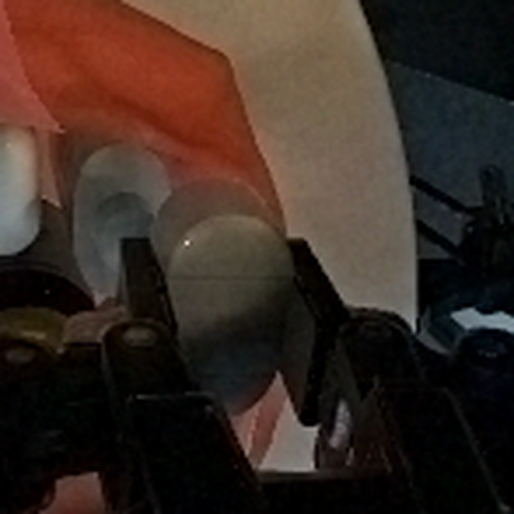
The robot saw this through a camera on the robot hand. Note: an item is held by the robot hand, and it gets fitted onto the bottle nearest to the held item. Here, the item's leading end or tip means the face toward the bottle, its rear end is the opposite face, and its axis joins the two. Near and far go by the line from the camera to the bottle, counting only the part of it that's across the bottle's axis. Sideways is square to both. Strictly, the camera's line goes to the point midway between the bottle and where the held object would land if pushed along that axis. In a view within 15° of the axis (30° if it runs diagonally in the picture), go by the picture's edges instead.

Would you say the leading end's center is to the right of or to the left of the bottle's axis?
Right

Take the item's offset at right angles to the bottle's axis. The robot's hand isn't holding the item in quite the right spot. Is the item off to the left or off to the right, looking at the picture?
It's off to the right.

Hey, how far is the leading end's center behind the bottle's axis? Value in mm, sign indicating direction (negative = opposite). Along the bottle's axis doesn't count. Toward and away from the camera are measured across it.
-3

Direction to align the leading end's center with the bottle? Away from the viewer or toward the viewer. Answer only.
Away

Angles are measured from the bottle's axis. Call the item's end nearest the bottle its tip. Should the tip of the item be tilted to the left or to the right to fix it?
The tip should be tilted to the left.
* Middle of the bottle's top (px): [132, 241]
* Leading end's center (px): [206, 278]
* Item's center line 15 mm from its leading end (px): [218, 313]
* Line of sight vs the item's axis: 29°
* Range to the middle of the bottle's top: 21.6 cm
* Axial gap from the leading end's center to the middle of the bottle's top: 42 mm
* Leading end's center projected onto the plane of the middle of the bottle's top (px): [167, 212]
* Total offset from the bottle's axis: 12 mm
